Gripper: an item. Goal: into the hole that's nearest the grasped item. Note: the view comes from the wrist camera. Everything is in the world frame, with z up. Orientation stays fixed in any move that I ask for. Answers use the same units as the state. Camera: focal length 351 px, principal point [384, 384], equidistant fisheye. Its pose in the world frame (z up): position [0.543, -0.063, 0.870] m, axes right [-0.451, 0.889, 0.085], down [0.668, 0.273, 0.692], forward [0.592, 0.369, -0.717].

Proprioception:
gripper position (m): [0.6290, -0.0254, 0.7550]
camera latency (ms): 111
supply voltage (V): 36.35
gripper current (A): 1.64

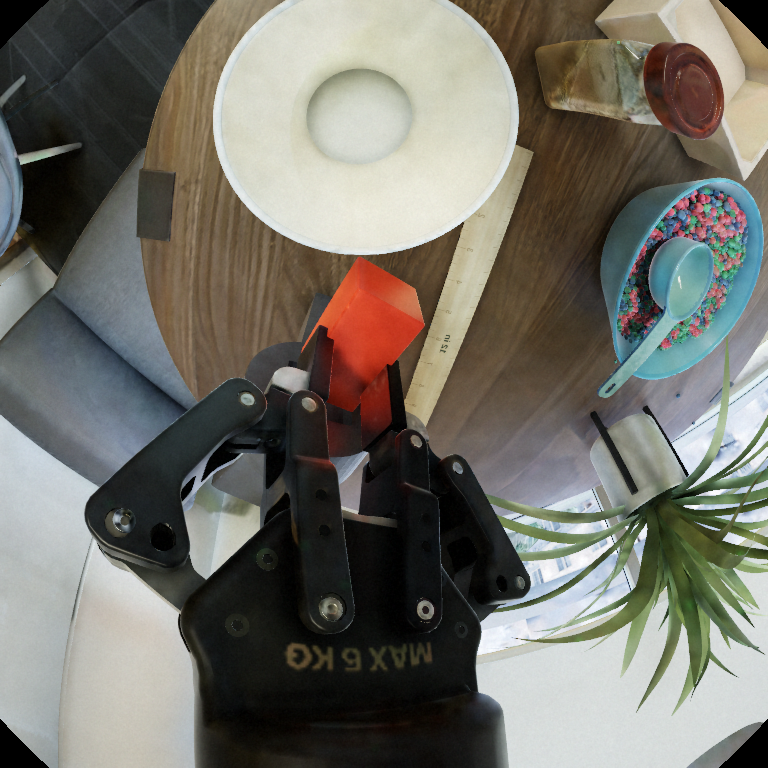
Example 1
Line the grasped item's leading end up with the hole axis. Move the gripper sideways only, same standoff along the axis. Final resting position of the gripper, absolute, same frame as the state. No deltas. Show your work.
Now at [0.6290, -0.0254, 0.7550]
Move by [0.0000, -0.0005, 0.0001]
x: 0.6290 + 0.0000 = 0.6290
y: -0.0254 - 0.0005 = -0.0259
z: 0.7550 + 0.0001 = 0.7551
Answer: [0.6290, -0.0259, 0.7551]
